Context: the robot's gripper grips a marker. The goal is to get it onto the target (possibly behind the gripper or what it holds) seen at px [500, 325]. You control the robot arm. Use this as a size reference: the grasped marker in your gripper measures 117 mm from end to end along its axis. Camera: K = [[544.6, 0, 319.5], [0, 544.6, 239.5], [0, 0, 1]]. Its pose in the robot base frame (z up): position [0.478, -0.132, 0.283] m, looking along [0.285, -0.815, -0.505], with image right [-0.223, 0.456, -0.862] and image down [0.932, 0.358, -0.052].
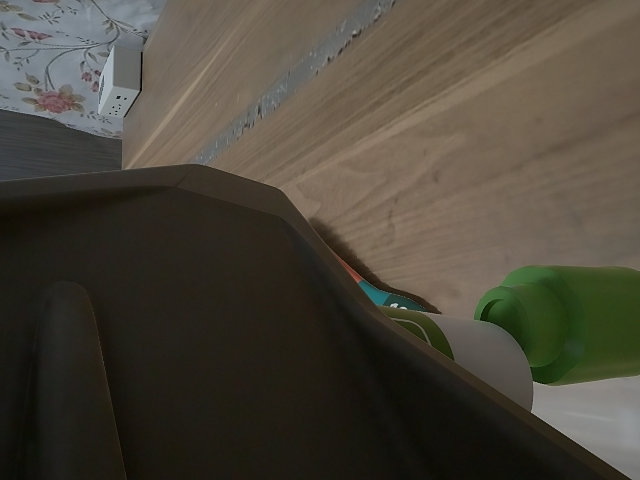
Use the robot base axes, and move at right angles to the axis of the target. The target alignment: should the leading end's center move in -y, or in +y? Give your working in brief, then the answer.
Move down in the image ≈ -7.6 mm, along [0.82, 0.57, 0.00]
Move away from the camera ≈ -3.3 mm, along [0.57, -0.82, 0.00]
y: -7.6 × 0.57 + -3.3 × -0.82 = -1.6 mm
Answer: -y

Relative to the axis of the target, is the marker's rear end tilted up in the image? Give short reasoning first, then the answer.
Leading end at (479, 385)
10 mm back along its center line: (426, 382)
If it were straight, that would be at (422, 392)
The difference has a component of 9.4 px up in the image
At about 8.33 px/mm, that's 9.4 / 8.33 = 1.1 mm
Its rear end leans asin(1.1 / 10) = 6° that way, so its leading end points down in the image
Answer: Yes

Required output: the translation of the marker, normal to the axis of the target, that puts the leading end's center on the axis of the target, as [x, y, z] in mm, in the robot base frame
[-8.1, -1.7, 0.0]

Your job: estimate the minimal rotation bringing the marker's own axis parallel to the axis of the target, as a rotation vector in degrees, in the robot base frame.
[0, 8, 0]

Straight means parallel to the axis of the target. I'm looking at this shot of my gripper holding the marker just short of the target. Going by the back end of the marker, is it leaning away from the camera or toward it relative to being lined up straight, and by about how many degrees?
Toward the camera, 4°

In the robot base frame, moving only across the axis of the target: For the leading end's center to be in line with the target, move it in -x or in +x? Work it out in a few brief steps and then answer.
Move down in the image ≈ -7.6 mm, along [0.82, 0.57, 0.00]
Move away from the camera ≈ -3.3 mm, along [0.57, -0.82, 0.00]
x: -7.6 × 0.82 + -3.3 × 0.57 = -8.1 mm
Answer: -x

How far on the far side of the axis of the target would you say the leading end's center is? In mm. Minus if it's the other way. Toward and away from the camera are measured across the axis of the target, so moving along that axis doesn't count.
3.3

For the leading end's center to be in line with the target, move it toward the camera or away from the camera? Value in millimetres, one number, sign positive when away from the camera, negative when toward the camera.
-3.3

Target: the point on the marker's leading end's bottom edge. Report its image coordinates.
(484, 454)

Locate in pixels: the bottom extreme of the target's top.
(506, 366)

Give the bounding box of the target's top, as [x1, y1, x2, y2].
[470, 285, 533, 366]

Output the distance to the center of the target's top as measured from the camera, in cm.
7.8 cm

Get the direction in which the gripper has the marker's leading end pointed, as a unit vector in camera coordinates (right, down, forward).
[0.82, 0.18, 0.54]

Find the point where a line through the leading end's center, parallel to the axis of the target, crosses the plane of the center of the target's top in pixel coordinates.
(489, 384)

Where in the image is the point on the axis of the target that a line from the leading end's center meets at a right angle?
(490, 325)
